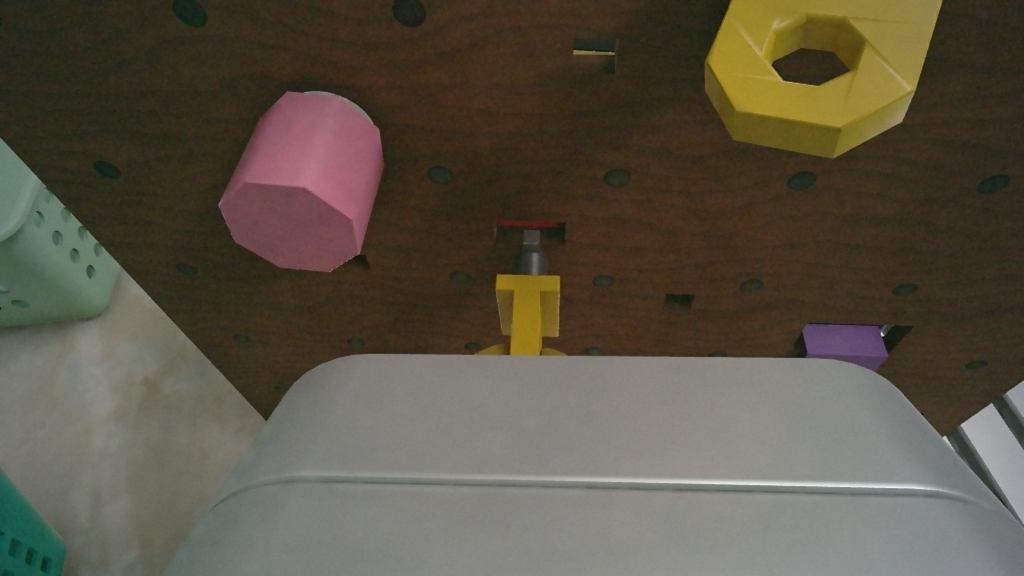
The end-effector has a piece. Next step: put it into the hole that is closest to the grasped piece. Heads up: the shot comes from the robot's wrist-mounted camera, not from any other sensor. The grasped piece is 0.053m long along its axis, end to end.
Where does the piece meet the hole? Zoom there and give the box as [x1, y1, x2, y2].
[460, 210, 650, 400]
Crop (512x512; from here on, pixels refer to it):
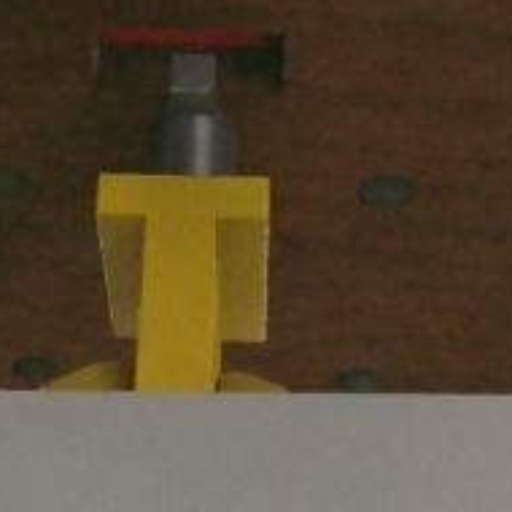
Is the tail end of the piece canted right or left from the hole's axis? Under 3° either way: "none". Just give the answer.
none
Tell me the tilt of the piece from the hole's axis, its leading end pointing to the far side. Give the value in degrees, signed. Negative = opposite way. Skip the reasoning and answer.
-5
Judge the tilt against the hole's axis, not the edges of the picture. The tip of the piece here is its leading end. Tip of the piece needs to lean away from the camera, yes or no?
Yes
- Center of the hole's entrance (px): [187, 62]
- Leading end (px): [194, 101]
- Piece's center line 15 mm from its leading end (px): [187, 244]
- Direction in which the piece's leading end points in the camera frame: [0.06, -0.87, 0.48]
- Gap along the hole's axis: 4 mm
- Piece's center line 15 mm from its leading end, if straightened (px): [186, 236]
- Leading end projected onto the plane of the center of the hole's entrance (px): [196, 65]
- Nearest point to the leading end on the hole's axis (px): [185, 98]
